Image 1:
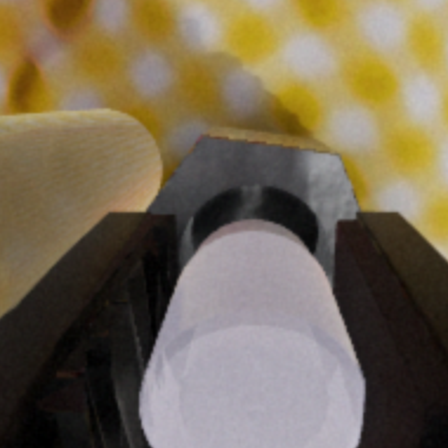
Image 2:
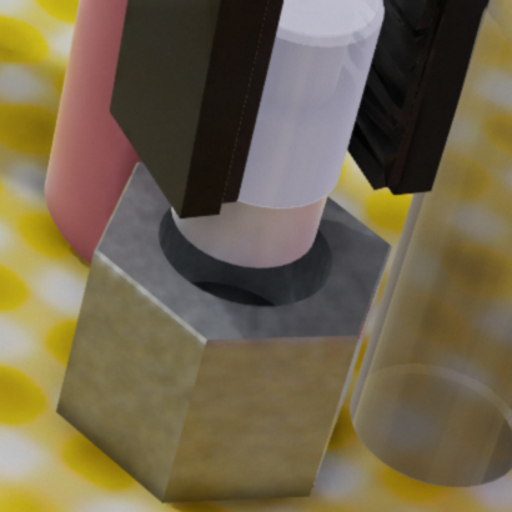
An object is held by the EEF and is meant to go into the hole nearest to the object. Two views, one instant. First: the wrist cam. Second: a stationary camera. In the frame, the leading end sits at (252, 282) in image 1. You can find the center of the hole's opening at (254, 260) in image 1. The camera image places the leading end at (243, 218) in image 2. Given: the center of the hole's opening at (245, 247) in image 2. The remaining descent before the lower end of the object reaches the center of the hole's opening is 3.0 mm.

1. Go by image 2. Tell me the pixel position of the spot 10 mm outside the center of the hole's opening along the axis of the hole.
(259, 198)
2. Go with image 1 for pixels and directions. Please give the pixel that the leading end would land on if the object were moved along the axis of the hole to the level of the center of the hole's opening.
(253, 276)
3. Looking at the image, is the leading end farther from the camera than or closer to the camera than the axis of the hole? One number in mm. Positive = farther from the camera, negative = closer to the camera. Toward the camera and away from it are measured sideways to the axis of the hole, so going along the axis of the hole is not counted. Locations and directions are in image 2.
2.9
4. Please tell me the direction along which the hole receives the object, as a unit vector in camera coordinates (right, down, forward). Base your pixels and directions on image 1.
[-0.01, -0.25, 0.97]
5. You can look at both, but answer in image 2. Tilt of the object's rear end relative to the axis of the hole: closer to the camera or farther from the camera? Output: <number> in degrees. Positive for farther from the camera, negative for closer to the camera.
-1
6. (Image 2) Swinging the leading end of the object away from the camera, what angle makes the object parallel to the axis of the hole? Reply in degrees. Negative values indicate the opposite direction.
-1
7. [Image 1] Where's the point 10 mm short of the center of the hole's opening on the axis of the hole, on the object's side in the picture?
(254, 277)
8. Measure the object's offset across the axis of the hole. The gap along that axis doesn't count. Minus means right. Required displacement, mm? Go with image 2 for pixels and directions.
-1.5 mm
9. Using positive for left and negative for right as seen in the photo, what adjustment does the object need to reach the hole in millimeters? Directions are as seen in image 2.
-1.5 mm
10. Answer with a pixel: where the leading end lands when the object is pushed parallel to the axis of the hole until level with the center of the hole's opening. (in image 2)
(239, 233)
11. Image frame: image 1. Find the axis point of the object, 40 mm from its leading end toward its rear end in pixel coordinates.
(253, 397)
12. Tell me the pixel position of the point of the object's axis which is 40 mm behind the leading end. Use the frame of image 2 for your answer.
(298, 16)
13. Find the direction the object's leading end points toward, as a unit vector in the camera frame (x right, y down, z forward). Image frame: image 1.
[-0.01, -0.24, 0.97]
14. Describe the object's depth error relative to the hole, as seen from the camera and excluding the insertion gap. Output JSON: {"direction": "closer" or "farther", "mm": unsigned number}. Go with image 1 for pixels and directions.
{"direction": "farther", "mm": 3.3}
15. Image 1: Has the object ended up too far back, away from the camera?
Yes
